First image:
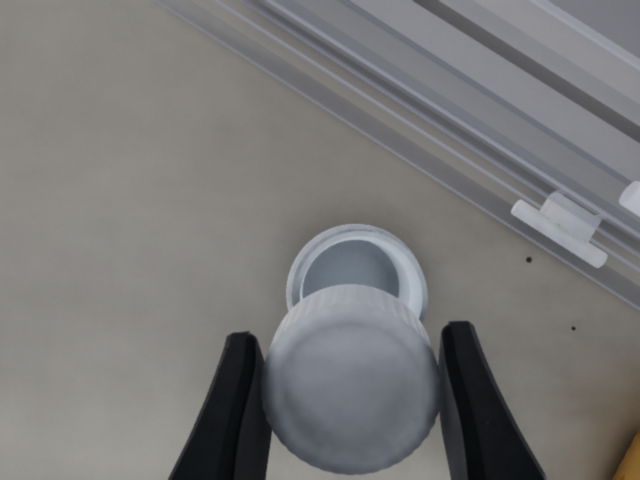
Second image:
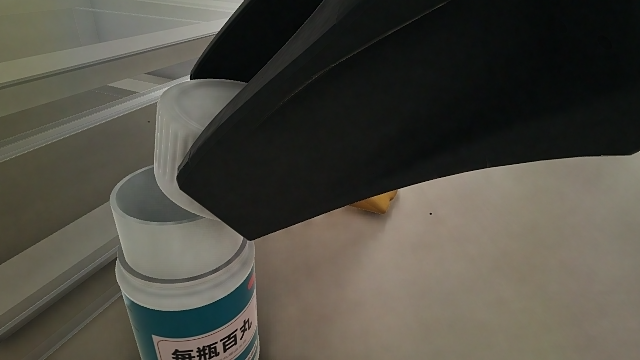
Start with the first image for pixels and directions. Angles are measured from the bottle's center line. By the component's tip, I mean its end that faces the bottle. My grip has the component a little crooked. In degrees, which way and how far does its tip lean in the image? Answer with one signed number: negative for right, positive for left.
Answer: -3°
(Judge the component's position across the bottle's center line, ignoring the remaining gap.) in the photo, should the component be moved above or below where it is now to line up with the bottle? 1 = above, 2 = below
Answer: 1
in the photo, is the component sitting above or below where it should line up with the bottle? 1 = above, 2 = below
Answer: 2
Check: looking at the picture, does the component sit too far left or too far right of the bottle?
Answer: Too far left
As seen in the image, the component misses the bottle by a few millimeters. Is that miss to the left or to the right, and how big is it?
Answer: To the left, 2.6 mm
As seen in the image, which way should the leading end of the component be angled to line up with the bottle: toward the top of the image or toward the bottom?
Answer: bottom
